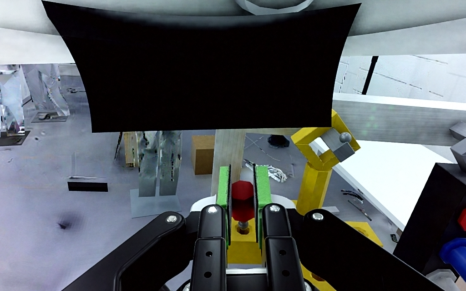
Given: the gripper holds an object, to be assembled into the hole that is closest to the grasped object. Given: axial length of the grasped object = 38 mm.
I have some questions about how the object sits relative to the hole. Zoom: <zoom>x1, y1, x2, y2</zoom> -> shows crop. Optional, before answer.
<zoom>200, 170, 300, 270</zoom>
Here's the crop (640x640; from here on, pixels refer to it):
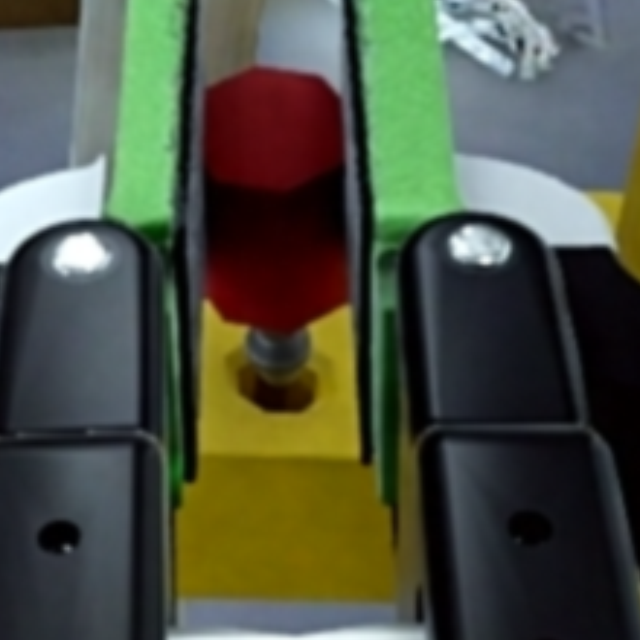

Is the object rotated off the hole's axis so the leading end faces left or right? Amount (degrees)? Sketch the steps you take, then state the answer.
Leading end at [279, 372]
30 mm back along its center line: [272, 181]
If it were straight, that would be at [313, 139]
The difference has a component of 34.2 px left
At about 10.19 px/mm, that's 34.2 / 10.19 = 3.4 mm
Its upper end leans asin(3.4 / 30) = 7° that way, so its leading end points right
=> right, 7 degrees

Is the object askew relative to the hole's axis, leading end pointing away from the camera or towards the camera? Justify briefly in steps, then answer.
Leading end at [279, 372]
30 mm back along its center line: [272, 181]
If it were straight, that would be at [313, 139]
The difference has a component of 39.8 px towards the camera
At about 5.88 px/mm, that's 39.8 / 5.88 = 6.8 mm
Its upper end leans asin(6.8 / 30) = 13° that way, so its leading end points away from the camera
=> away

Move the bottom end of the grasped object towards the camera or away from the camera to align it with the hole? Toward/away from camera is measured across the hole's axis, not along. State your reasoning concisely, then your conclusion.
Leading end at [279, 372], hole at [280, 373]
Gap along the axis ≈ 2.0 mm
Pushed straight in, it lands at [277, 386]
Its miss has a component of 13.3 px towards the camera
Scale that way ≈ 6.36 px/mm
Offset = 13.3 / 6.36 = 2.1 mm
=> away

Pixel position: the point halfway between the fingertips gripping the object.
[268, 82]

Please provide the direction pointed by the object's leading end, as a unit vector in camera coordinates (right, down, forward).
[0.05, 0.79, 0.61]

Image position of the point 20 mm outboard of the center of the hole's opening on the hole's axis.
[302, 224]
